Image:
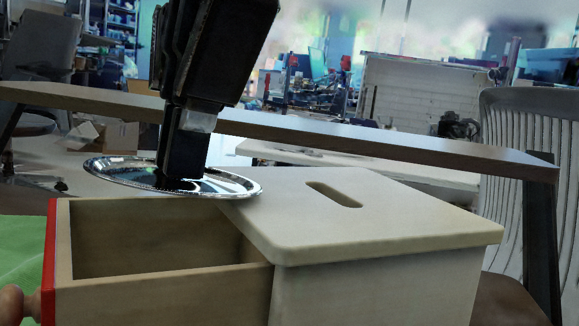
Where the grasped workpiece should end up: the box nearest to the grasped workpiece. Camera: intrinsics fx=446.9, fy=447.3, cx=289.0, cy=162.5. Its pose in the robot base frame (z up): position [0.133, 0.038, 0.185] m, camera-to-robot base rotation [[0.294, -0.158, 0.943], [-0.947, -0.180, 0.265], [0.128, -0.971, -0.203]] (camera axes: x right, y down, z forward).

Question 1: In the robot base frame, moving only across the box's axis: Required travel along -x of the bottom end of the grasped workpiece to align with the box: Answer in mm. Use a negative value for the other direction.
+9.7

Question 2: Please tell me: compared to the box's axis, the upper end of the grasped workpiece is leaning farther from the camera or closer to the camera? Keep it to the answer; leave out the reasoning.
farther

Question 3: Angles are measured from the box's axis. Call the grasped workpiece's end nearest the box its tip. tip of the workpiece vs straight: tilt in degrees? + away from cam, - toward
-5°

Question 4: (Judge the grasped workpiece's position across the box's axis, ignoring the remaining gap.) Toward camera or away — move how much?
14.3 mm toward the camera.

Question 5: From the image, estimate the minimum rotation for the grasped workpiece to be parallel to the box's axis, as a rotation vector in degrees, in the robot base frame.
[-2, -6, 0]

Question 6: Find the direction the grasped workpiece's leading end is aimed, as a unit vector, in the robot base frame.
[-0.11, 0.03, -0.99]

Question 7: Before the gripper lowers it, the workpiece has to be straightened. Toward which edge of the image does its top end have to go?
Left

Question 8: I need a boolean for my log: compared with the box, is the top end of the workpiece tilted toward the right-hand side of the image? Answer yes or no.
yes

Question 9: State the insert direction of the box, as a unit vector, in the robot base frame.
[0.00, 0.00, -1.00]

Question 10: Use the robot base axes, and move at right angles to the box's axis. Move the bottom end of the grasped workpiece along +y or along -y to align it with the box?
-y
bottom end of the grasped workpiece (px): (176, 180)
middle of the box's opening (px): (183, 227)
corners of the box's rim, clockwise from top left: (68, 200), (245, 197), (316, 258), (72, 280)
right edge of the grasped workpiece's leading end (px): (249, 190)
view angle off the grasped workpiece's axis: 79 degrees
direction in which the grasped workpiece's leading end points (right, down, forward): [-0.19, 0.98, 0.10]
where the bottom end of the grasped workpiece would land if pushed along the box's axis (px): (173, 217)
